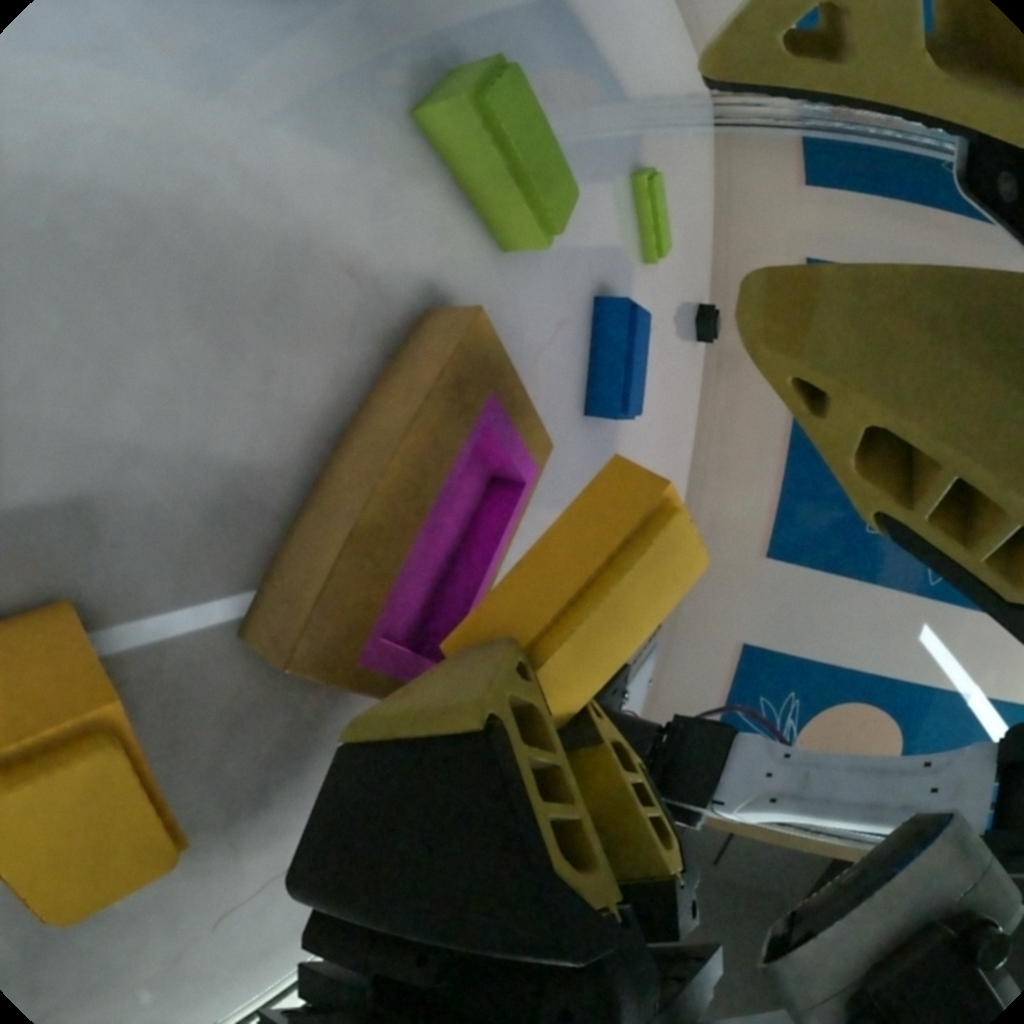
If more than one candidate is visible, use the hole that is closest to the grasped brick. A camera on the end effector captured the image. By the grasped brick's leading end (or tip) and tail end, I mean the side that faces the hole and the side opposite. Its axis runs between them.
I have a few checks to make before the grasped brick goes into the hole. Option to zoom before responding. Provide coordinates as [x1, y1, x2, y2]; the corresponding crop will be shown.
[280, 250, 820, 790]
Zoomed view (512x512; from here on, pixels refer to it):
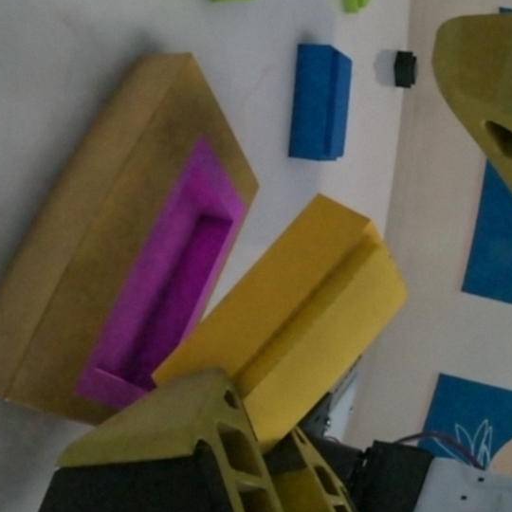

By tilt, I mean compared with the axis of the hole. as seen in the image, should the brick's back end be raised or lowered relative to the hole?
it should be raised.

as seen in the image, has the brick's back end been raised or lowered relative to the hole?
it's been lowered.

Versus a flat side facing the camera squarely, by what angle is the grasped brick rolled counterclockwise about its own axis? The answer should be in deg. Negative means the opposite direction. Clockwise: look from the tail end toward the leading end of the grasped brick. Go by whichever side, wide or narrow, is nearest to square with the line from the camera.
-0.3

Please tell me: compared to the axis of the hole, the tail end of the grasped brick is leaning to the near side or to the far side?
near side

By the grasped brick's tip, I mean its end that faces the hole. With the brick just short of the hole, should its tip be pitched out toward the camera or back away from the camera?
Out toward the camera

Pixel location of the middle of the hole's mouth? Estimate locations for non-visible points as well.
(174, 283)

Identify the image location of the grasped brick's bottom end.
(265, 312)

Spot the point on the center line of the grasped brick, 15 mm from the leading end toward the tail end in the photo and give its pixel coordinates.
(298, 342)

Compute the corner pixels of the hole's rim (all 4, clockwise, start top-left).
(196, 161), (234, 220), (156, 395), (94, 369)

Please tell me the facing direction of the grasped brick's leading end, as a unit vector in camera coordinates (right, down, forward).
[-0.49, -0.41, 0.76]

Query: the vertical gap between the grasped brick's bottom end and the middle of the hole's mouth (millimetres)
30.9

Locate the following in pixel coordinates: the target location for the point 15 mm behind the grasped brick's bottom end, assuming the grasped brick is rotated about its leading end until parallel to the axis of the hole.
(316, 326)

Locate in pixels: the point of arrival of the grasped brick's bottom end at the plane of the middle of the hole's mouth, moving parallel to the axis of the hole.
(174, 285)
